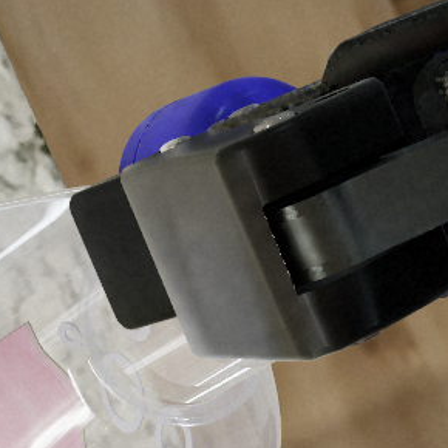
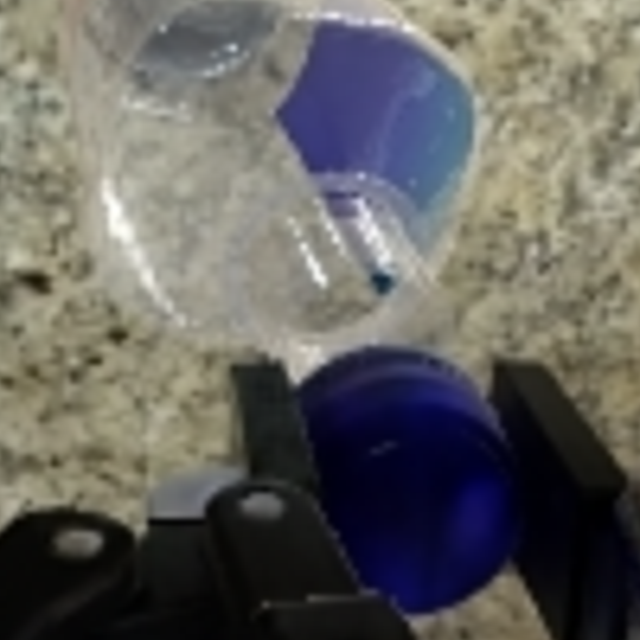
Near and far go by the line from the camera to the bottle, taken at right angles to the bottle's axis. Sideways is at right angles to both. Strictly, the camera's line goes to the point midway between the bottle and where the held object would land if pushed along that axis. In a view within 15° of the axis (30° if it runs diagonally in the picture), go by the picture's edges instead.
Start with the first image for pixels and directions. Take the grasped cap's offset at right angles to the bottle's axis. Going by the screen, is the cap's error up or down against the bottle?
The error is up on the screen.

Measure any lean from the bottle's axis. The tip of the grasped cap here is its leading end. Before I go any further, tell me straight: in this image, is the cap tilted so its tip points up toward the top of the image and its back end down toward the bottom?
Yes

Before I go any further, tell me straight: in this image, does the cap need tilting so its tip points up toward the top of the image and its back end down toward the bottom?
No

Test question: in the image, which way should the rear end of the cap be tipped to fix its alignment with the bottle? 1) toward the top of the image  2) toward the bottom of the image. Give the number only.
1

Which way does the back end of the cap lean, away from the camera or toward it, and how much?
Away from the camera, 5 degrees.
